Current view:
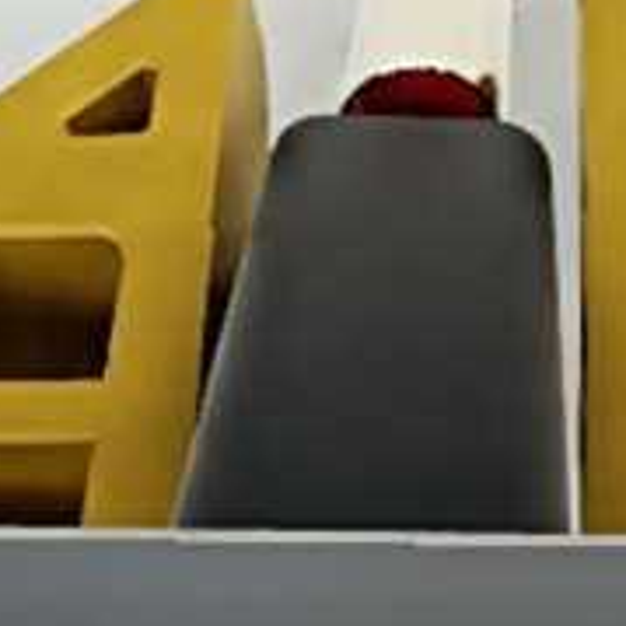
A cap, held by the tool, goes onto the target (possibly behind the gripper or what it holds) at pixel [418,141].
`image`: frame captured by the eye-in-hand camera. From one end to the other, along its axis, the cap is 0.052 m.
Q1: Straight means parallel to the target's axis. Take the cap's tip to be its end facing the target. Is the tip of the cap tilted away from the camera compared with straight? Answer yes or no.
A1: yes
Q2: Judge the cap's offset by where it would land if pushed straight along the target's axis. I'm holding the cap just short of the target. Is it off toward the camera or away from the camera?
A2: It's off away from the camera.
